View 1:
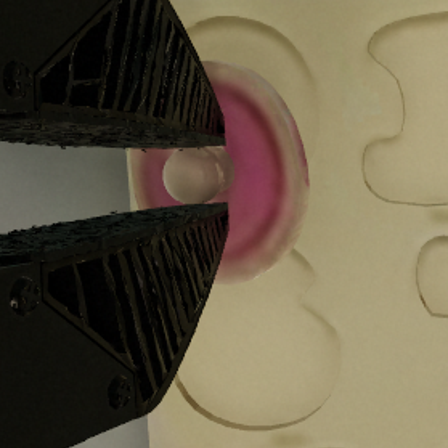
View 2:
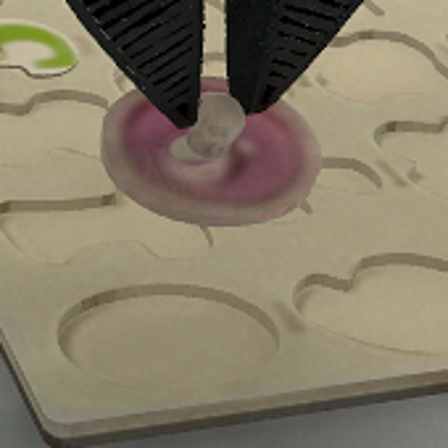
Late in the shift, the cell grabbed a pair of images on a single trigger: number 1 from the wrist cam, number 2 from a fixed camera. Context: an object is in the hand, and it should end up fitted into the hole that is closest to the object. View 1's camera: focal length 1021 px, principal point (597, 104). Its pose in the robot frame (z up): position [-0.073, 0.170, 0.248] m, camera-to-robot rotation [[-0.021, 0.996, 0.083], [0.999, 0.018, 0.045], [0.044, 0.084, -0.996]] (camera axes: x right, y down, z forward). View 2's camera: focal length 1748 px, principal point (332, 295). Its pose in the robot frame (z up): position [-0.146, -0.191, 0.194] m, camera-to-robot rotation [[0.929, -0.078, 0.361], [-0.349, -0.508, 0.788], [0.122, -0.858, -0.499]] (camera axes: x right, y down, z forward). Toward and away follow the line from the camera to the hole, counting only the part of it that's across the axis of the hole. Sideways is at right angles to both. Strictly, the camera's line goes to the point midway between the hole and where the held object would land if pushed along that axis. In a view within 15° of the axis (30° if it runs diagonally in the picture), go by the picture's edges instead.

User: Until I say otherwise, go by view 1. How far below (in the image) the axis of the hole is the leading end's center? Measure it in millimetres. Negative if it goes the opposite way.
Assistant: 10.8
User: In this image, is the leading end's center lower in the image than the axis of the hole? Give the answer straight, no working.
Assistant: Yes
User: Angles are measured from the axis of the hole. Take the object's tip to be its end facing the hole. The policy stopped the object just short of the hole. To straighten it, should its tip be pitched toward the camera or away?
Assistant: Its tip should be pitched away from the camera.
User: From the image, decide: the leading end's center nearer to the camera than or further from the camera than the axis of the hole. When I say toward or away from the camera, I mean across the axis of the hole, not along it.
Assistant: Nearer
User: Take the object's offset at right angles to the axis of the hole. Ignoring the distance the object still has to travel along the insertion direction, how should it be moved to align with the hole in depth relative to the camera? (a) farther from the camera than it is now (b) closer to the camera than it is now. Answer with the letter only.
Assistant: a
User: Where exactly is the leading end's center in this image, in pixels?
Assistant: (220, 171)
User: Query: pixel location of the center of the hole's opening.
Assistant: (233, 113)
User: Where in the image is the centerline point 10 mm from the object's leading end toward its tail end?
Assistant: (187, 180)
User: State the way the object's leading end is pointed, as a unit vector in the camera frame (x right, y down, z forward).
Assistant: [0.28, -0.10, 0.95]
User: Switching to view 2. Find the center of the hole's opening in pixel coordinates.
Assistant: (168, 334)
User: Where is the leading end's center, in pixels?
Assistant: (211, 156)
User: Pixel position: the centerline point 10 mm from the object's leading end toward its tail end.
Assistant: (222, 120)
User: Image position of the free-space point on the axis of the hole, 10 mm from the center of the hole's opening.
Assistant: (172, 291)
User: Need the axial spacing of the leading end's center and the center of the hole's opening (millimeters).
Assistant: 35.6
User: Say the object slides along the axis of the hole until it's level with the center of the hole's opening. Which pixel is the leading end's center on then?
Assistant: (196, 309)
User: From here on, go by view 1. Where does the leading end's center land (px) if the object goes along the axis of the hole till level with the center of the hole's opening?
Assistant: (269, 149)
